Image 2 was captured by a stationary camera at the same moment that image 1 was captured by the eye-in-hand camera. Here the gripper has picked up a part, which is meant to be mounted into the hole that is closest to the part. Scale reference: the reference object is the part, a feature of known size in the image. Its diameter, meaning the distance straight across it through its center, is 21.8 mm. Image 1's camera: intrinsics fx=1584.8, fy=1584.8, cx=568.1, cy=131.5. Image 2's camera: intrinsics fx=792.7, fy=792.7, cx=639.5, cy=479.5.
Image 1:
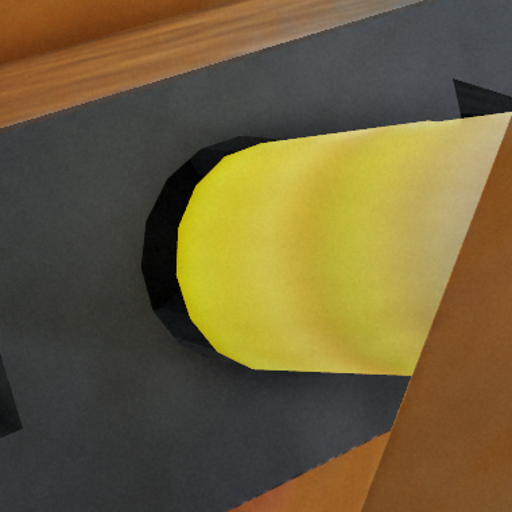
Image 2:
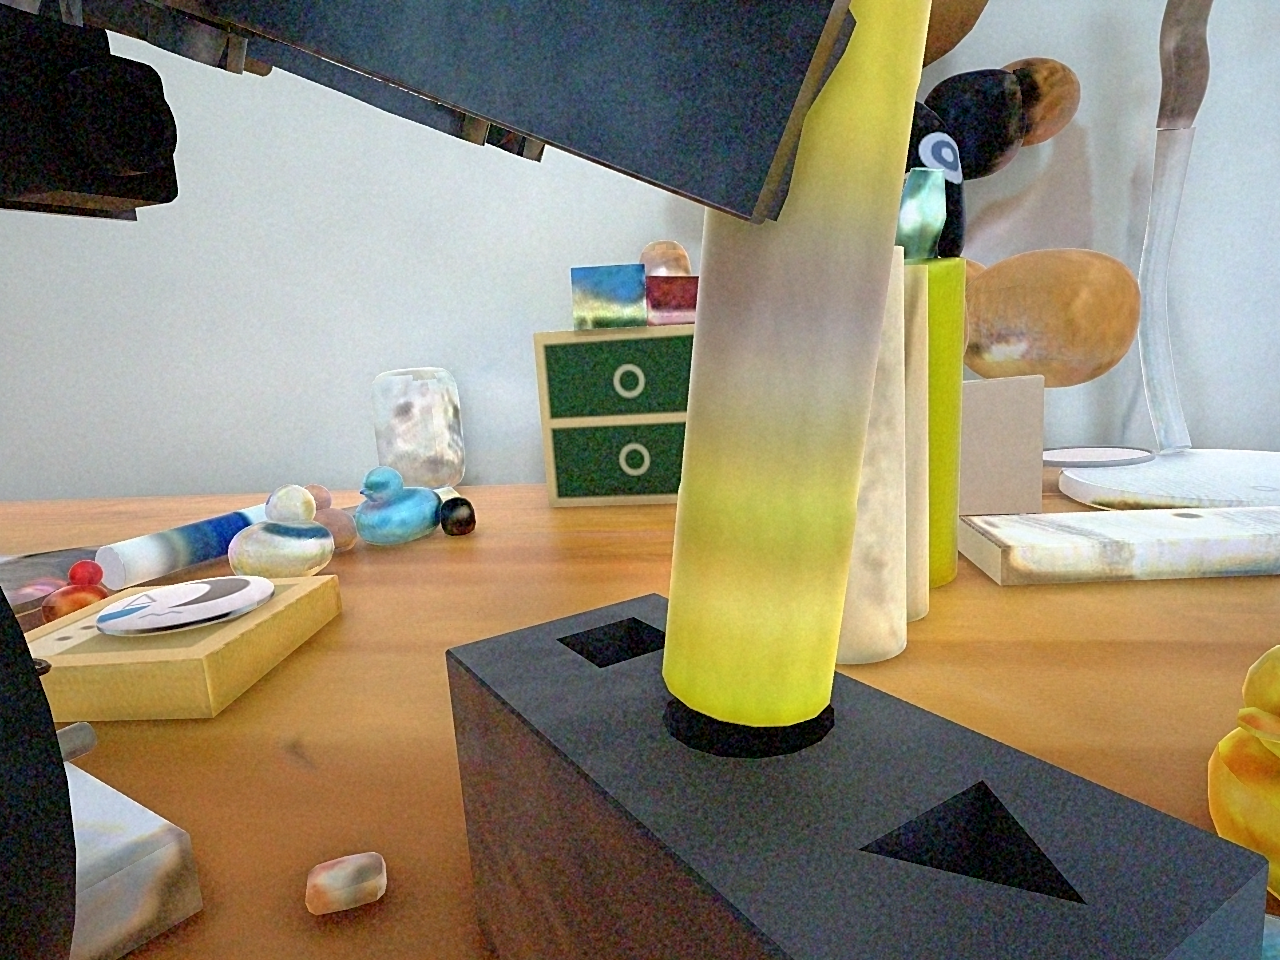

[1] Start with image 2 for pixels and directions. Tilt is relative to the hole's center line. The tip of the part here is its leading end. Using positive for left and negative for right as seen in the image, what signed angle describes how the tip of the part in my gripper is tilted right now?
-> 9°
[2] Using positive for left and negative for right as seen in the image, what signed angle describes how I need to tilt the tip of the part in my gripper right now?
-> -9°
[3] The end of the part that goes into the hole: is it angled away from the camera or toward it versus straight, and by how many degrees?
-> Away from the camera, 3°
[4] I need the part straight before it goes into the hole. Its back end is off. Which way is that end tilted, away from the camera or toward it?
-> Toward the camera.
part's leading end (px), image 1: [273, 256]
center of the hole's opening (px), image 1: [249, 249]
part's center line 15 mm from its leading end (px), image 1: [367, 251]
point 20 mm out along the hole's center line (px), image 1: [355, 271]
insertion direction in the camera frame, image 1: [-0.64, -0.04, 0.77]
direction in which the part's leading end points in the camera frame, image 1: [-0.71, 0.08, 0.70]
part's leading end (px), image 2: [745, 683]
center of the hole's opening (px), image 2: [747, 713]
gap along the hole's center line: 4.4 mm
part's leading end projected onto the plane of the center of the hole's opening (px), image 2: [746, 714]
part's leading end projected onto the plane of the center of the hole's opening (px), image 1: [251, 251]
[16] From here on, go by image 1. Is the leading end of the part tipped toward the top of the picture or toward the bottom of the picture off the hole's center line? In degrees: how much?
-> 8° down
